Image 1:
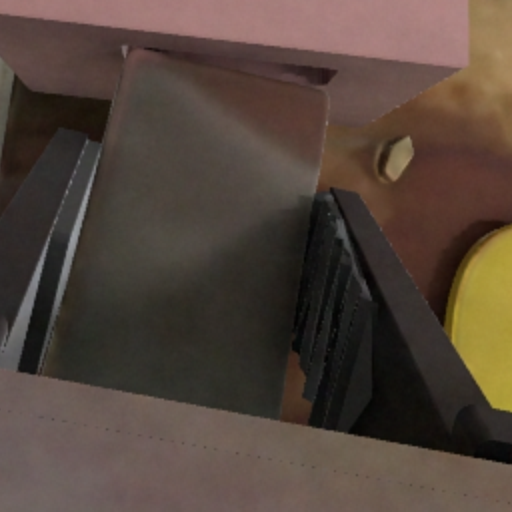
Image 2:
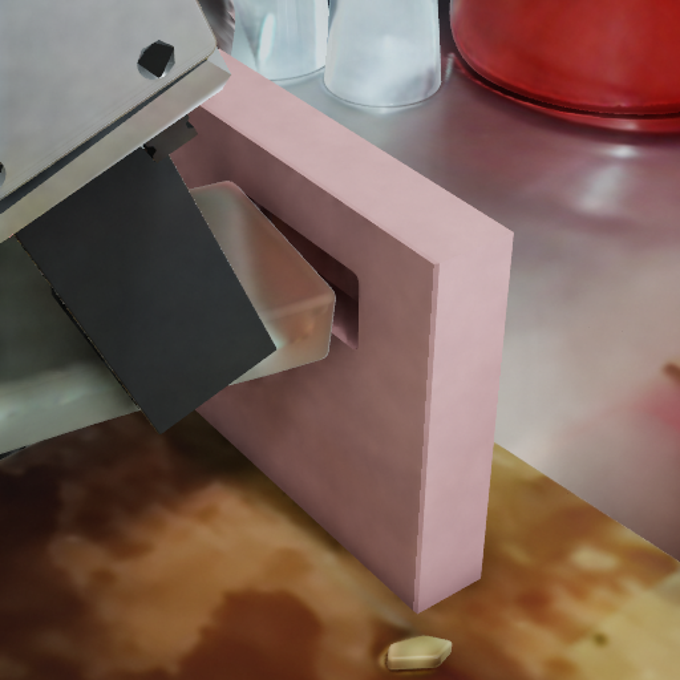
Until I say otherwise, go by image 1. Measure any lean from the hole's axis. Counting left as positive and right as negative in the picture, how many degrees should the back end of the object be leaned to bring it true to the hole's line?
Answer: -5°
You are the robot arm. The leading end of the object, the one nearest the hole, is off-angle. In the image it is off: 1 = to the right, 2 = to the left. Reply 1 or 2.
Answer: 1
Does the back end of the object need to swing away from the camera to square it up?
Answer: Yes
